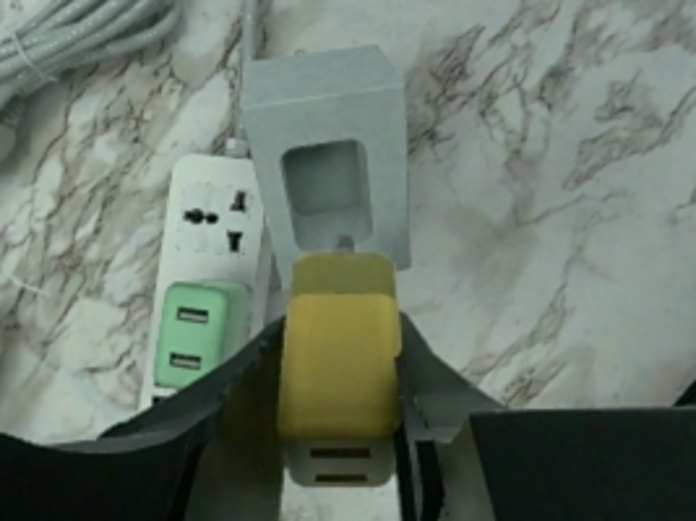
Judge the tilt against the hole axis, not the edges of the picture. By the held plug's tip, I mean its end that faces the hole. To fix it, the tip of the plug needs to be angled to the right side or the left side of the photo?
It needs to be angled to the left side.

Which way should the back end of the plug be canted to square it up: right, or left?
It should be canted right.

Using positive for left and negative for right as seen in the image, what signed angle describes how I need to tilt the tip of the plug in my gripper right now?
10.3°

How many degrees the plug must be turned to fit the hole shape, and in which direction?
5.6° counterclockwise

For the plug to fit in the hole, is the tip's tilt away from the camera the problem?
No

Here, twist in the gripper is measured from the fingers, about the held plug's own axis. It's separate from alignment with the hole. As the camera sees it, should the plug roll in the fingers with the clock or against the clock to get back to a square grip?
against the clock

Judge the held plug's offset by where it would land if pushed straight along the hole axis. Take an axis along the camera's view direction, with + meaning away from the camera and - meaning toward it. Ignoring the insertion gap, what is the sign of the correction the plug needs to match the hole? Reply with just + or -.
+

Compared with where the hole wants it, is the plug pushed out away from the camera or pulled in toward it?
Pulled in

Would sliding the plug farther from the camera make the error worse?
No
